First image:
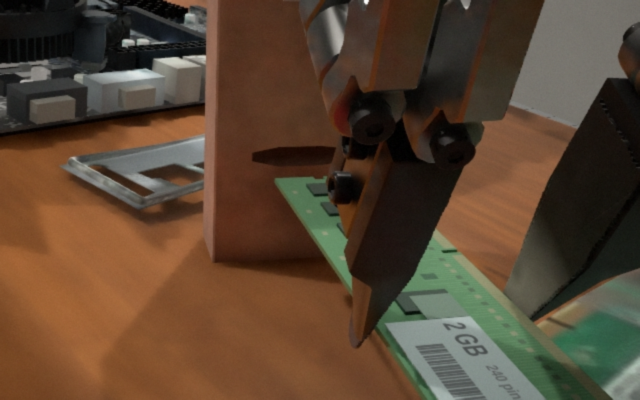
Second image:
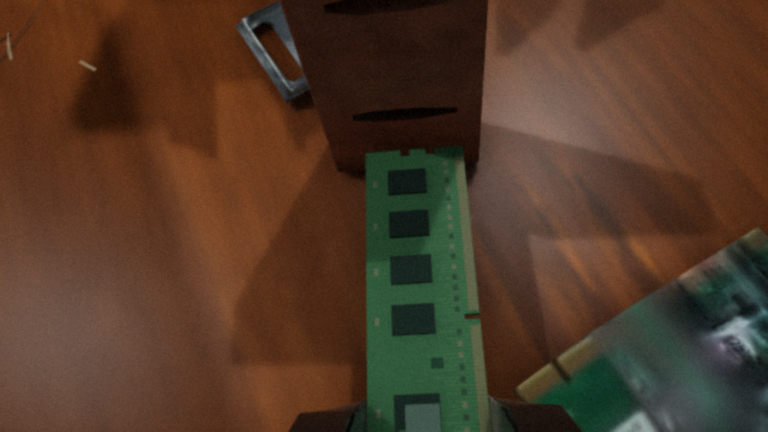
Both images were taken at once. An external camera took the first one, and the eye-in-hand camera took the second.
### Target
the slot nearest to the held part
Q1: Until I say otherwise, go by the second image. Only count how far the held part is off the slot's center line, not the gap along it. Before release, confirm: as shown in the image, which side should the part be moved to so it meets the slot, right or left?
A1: Left
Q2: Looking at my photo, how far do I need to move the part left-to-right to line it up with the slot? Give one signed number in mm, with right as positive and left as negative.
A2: -2 mm
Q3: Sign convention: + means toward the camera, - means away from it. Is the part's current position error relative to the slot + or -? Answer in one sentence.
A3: The error is -.
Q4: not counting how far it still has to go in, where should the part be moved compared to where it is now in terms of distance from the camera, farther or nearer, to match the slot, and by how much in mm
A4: nearer, 2 mm
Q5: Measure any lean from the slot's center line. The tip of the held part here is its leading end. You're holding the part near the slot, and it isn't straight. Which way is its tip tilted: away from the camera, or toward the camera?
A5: away
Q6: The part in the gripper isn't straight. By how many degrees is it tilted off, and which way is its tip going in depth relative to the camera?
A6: 3°, tip away from the camera
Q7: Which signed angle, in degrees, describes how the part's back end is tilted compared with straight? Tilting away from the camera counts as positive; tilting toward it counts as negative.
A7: -3°
